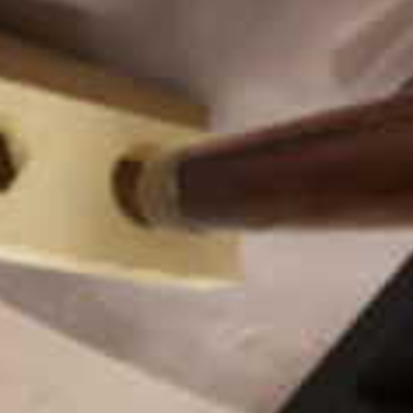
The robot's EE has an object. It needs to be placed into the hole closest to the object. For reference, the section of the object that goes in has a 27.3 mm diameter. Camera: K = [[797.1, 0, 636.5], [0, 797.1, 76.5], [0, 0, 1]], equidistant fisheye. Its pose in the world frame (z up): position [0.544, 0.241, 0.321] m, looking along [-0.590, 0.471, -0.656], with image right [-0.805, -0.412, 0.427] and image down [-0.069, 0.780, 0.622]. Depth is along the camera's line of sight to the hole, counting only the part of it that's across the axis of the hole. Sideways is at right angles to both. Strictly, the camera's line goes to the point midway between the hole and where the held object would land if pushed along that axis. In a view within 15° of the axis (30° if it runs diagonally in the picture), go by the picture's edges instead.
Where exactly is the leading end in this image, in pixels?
(170,193)
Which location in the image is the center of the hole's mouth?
(150,184)
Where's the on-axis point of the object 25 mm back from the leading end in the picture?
(200,189)
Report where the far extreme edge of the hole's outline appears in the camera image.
(182,167)
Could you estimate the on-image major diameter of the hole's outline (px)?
86
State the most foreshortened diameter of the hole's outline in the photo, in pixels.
75
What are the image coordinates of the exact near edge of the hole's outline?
(116,202)
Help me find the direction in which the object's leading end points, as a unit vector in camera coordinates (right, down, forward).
[-0.83, 0.16, 0.54]
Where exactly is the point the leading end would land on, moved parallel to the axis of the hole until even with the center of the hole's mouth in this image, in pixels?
(152,202)
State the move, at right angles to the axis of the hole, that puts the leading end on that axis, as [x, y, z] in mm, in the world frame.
[1.1, -3.6, -5.0]
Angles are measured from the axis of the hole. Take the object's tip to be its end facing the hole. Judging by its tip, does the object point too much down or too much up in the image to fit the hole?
up
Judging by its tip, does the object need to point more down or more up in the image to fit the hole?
down
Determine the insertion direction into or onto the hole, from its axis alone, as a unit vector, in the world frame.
[0.31, 0.80, -0.51]
